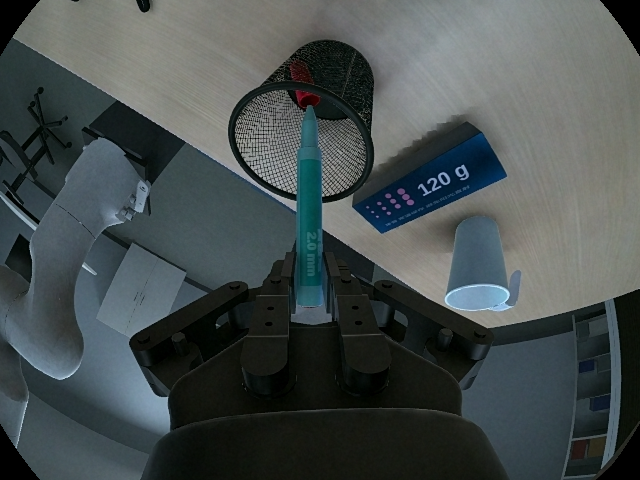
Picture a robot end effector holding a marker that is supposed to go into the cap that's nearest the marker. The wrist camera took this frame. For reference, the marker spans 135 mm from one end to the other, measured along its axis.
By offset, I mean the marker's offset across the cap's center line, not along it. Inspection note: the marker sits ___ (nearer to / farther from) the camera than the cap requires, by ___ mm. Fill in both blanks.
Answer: Nearer to, 9.0 mm
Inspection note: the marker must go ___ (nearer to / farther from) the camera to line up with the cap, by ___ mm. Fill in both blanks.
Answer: Farther from, 9.0 mm
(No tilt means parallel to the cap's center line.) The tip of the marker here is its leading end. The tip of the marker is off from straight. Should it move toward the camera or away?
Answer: away
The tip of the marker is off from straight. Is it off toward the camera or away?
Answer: toward
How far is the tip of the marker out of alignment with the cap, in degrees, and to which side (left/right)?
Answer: 14.9 degrees, right
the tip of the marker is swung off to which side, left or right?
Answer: right
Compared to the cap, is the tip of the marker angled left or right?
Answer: Right.
